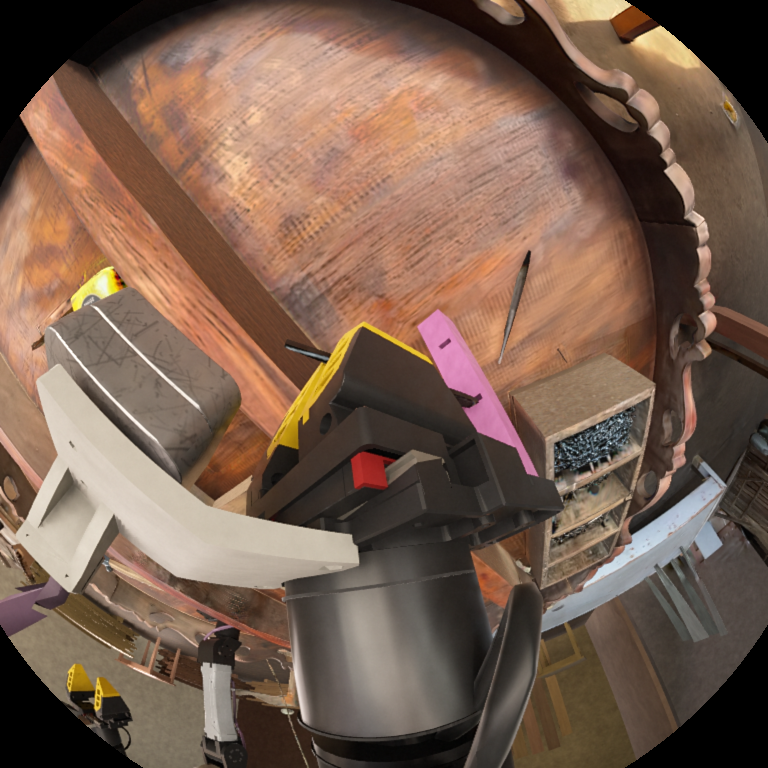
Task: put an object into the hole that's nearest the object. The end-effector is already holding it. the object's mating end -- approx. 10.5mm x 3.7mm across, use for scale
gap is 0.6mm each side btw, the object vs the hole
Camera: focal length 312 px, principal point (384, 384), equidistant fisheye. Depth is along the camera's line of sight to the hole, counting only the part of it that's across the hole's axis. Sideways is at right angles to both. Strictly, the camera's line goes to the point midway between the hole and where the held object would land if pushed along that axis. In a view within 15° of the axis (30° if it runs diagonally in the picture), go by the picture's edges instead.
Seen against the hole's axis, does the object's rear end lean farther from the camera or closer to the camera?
Farther

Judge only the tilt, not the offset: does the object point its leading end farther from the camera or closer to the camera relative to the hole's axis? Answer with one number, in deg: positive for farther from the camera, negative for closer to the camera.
-2

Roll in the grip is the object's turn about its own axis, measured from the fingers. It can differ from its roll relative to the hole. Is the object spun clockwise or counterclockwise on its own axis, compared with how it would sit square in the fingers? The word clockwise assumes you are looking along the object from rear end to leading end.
Clockwise

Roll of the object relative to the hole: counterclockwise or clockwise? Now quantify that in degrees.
8° clockwise
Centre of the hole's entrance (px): (474, 400)
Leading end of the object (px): (473, 403)
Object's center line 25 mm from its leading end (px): (452, 397)
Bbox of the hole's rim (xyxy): [467, 392, 483, 407]
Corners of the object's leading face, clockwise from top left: (467, 404), (477, 398), (479, 402), (469, 408)
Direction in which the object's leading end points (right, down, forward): [0.74, 0.20, 0.64]
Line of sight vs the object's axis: 33°
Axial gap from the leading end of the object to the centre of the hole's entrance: 0.8 mm
